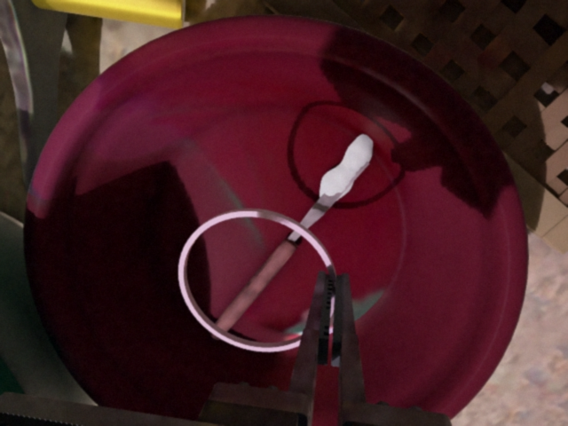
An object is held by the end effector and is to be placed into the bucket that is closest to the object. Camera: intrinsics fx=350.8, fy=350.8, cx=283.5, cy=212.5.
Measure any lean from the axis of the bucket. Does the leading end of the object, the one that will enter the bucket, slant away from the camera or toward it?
toward
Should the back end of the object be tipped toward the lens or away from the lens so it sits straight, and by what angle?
Toward the lens, 5°
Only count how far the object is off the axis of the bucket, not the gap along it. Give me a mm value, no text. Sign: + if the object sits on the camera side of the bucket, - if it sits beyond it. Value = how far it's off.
20.9
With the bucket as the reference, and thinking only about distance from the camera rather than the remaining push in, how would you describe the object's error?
Closer to the camera than the target
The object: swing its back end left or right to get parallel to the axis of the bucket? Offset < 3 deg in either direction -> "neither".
neither
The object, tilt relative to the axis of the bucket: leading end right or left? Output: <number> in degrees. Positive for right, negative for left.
2
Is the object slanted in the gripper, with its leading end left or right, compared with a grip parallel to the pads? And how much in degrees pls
Unclear from this view: somewhere between 12 deg left and 21 deg right. I'd look again from closer, or from another side.
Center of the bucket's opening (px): (257, 289)
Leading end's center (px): (257, 282)
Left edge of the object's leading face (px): (183, 255)
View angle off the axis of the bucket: 31 deg
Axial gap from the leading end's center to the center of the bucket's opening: 28.7 mm
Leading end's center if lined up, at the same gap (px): (248, 315)
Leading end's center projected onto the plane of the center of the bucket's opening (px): (264, 260)
